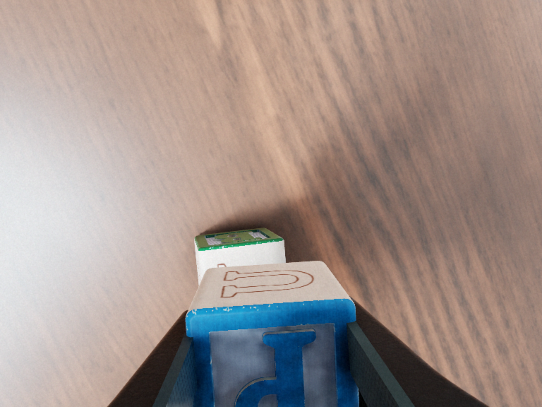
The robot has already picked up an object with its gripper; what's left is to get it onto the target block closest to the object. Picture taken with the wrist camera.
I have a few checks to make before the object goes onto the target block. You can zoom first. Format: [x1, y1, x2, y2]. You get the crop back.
[160, 167, 400, 407]
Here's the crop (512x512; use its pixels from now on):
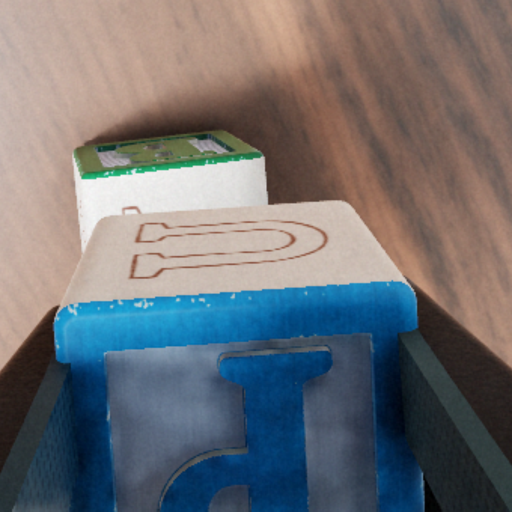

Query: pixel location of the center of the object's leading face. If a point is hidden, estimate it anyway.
x=231, y=331

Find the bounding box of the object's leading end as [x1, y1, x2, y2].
[93, 196, 363, 463]

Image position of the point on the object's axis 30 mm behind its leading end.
x=245, y=467

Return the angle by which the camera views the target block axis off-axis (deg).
18.5°

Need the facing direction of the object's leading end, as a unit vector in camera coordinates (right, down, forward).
[-0.05, -0.10, 0.99]

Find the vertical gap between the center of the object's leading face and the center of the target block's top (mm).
40 mm

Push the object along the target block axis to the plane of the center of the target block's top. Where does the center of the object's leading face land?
x=175, y=245

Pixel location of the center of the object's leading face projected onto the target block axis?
x=242, y=344

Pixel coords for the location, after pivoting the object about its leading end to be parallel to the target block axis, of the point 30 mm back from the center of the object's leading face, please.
x=311, y=455

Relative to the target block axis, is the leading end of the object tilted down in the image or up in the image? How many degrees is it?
up, 1.2°

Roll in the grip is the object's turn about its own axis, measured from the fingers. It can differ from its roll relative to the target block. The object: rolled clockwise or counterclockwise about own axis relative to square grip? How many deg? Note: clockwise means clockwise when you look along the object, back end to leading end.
clockwise, 1.2°

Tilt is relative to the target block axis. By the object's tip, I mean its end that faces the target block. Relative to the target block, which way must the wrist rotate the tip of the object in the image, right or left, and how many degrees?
Left, 10.8 degrees

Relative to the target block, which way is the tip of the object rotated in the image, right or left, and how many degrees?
Right, 10.8 degrees

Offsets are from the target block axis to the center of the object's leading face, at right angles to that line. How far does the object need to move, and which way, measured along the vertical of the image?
2 mm toward the bottom

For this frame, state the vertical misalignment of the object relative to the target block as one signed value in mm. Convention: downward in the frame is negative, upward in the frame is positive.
+2 mm

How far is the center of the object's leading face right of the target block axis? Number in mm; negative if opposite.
-1

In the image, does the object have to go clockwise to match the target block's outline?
No.

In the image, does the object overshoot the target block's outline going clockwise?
Yes.

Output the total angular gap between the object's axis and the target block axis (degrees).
10.9°
